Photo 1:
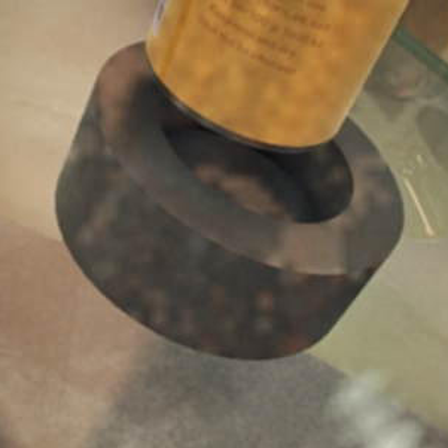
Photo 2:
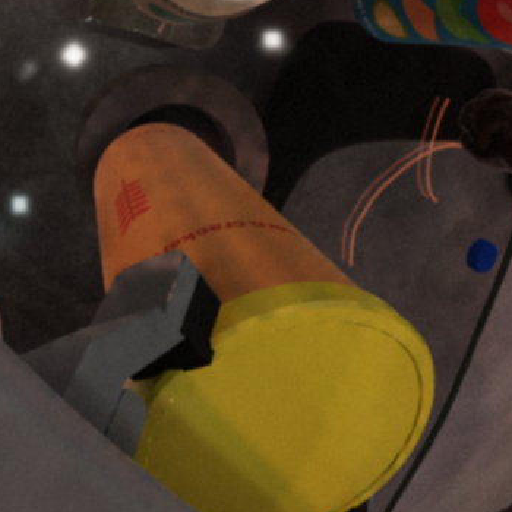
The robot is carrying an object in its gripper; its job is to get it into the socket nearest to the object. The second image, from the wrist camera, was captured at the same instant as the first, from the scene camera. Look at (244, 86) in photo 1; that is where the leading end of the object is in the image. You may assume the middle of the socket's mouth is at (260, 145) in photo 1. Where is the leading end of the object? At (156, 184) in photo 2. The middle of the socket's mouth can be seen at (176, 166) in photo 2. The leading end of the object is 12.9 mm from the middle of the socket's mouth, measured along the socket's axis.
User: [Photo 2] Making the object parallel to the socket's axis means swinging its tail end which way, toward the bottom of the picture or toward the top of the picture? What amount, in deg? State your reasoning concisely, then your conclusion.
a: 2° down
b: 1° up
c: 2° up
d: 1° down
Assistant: Leading end at (156, 184)
50 mm back along its center line: (171, 215)
If it were straight, that would be at (177, 211)
The difference has a component of 3.2 px toward the bottom of the picture
At about 2.11 px/mm, that's 3.2 / 2.11 = 1.5 mm
Its tail end leans asin(1.5 / 50) = 2° that way, so its leading end points toward the top of the picture
So: c
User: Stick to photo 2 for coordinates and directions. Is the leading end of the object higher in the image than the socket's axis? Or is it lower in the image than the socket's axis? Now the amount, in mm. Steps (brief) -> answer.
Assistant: Leading end at (156, 184), socket at (176, 166)
Gap along the axis ≈ 12.9 mm
Pushed straight in, it lands at (152, 178)
Its miss has a component of 10.0 px toward the bottom of the picture
Scale that way ≈ 1.73 px/mm
Offset = 10.0 / 1.73 = 5.8 mm
So: Lower, 5.8 mm
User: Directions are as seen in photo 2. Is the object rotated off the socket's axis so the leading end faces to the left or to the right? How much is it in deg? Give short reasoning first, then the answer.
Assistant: Leading end at (156, 184)
50 mm back along its center line: (171, 215)
If it were straight, that would be at (177, 211)
The difference has a component of 5.4 px to the left
At about 2.17 px/mm, that's 5.4 / 2.17 = 2.5 mm
Its tail end leans asin(2.5 / 50) = 3° that way, so its leading end points to the right
So: Right, 3°
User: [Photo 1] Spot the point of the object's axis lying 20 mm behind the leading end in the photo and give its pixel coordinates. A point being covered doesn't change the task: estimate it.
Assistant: (267, 33)
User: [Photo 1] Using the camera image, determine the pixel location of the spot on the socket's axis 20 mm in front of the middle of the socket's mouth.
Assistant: (286, 98)
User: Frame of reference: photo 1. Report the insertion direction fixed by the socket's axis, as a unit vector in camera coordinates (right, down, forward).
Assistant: [-0.45, 0.64, 0.63]
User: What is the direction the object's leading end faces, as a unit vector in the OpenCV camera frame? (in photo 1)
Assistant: [-0.40, 0.67, 0.62]
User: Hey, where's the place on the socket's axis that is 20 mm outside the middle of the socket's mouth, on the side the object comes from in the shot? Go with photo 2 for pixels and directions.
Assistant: (184, 175)
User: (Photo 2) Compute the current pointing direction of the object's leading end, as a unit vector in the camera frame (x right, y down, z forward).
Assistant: [-0.26, -0.25, 0.93]
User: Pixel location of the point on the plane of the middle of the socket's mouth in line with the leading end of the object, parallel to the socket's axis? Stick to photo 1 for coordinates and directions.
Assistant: (228, 116)
